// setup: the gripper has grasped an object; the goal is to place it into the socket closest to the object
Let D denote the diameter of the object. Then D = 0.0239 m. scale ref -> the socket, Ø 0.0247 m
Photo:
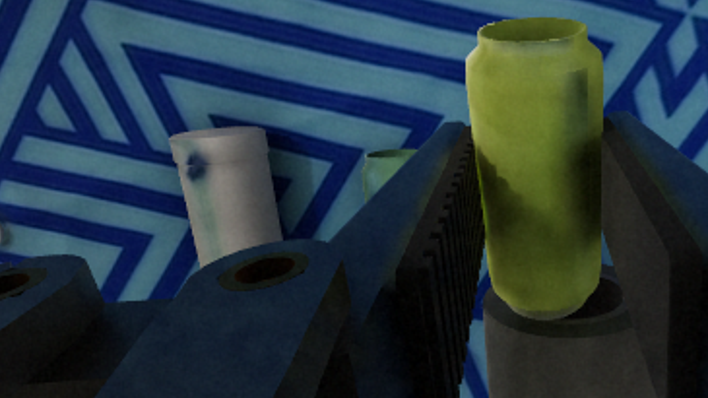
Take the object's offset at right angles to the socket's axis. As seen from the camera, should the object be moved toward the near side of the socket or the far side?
far
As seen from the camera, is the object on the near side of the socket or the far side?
near
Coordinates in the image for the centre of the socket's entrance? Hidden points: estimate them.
[571, 294]
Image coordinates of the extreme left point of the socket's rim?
[518, 295]
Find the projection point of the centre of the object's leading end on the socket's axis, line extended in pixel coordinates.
[570, 277]
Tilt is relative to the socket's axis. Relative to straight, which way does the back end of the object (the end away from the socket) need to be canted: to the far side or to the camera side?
Far side
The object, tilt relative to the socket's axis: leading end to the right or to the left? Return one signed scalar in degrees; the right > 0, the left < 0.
1
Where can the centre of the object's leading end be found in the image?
[546, 291]
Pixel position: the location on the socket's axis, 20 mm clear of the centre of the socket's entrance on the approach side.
[569, 212]
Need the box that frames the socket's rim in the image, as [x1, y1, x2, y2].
[518, 273, 624, 319]
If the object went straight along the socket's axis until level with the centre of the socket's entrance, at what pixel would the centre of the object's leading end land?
[546, 308]
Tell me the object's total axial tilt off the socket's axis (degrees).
15°
